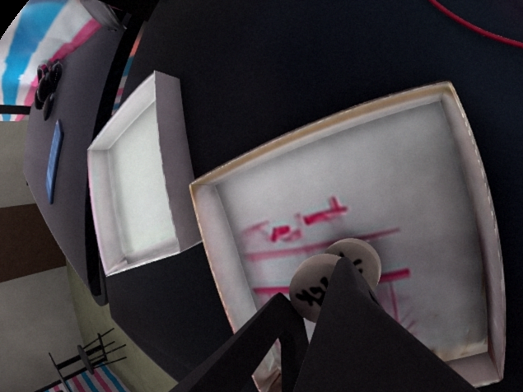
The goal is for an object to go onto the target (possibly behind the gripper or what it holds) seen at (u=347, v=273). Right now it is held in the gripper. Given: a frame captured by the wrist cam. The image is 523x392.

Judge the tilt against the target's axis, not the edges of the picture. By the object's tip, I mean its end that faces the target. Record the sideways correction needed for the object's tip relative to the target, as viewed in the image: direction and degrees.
Right, 11°
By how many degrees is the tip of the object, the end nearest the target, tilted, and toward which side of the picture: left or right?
11° to the left
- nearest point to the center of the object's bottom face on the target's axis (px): [344, 277]
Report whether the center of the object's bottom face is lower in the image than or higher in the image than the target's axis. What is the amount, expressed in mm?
lower, 3 mm
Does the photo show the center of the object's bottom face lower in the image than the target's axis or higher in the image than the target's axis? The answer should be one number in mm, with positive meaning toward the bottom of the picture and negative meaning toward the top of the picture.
3
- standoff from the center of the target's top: 6 mm
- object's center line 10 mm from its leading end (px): [323, 296]
